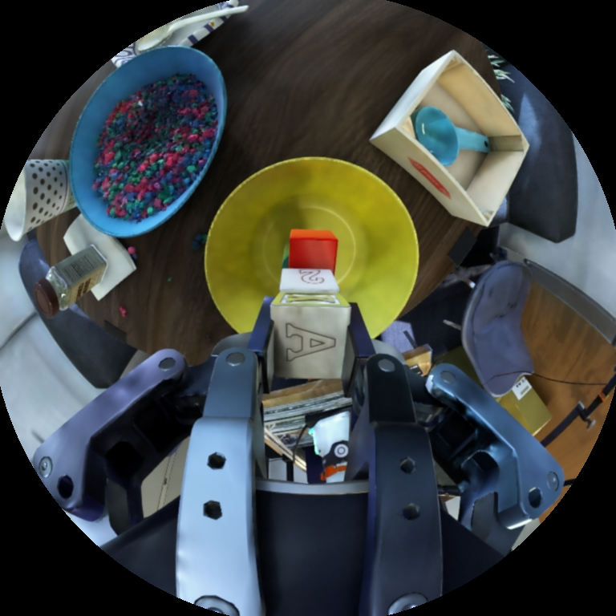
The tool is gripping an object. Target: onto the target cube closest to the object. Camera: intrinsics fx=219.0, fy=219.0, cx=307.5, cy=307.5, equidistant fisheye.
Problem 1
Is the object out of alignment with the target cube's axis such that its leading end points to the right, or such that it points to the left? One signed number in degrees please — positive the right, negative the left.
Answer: 1
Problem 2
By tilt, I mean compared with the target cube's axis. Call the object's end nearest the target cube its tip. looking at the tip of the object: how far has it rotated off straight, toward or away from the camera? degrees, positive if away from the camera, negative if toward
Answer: +17°
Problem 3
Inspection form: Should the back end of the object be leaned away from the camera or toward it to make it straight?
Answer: The back end should be leaned 17° away from the camera.
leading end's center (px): [309, 322]
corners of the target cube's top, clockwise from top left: [278, 288], [340, 290], [333, 336], [279, 336]
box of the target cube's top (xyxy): [278, 288, 340, 336]
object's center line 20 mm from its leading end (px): [309, 336]
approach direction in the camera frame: [-0.06, -0.51, 0.86]
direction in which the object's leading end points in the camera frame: [-0.01, -0.24, 0.97]
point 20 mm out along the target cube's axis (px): [311, 338]
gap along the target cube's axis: 6.2 mm
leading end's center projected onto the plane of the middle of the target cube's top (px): [308, 315]
